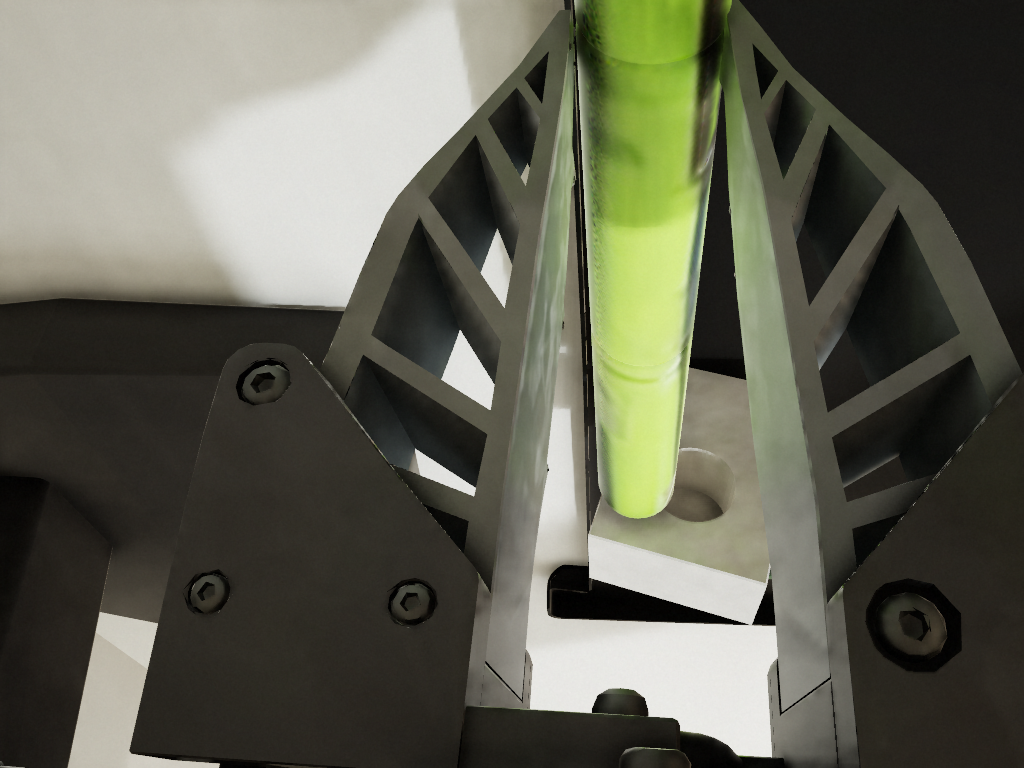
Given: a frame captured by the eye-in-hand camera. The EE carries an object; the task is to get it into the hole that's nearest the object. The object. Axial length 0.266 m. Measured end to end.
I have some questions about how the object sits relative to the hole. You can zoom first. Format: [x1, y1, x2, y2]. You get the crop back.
[500, 290, 830, 620]
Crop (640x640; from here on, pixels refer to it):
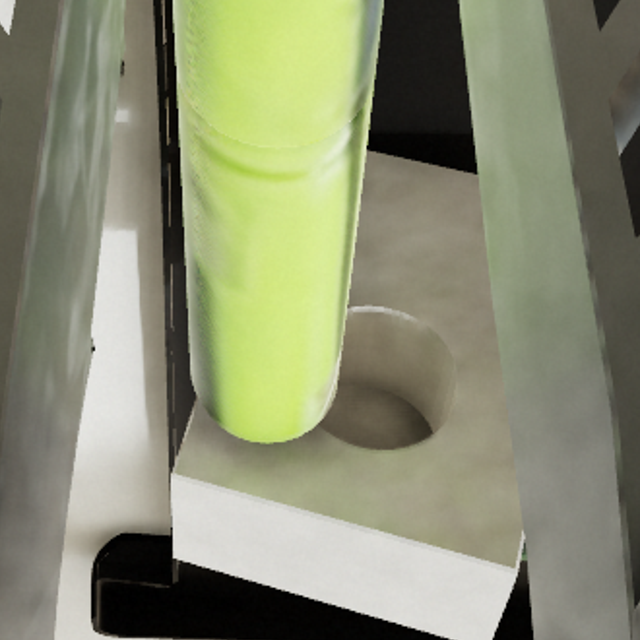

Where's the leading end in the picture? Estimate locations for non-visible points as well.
[265, 380]

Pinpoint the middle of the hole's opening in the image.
[374, 376]

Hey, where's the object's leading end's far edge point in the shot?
[273, 318]

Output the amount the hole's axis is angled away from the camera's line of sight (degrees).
29°

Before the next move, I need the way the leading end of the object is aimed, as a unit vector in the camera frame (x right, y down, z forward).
[0.10, 0.53, 0.84]

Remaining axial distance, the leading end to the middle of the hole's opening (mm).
3.2 mm

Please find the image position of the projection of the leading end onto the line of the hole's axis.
[376, 364]

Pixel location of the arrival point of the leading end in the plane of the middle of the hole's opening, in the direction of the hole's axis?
[264, 392]

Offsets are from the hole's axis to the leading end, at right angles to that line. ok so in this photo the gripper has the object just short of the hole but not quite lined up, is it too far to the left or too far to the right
too far to the left

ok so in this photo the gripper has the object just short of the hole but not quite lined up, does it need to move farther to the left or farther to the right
farther to the right

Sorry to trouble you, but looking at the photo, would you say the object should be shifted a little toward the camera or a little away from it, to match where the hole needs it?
away

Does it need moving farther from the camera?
Yes.

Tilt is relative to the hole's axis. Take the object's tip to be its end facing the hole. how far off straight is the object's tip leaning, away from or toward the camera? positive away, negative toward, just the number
+3°

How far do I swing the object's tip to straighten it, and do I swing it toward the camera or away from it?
3°, toward the camera
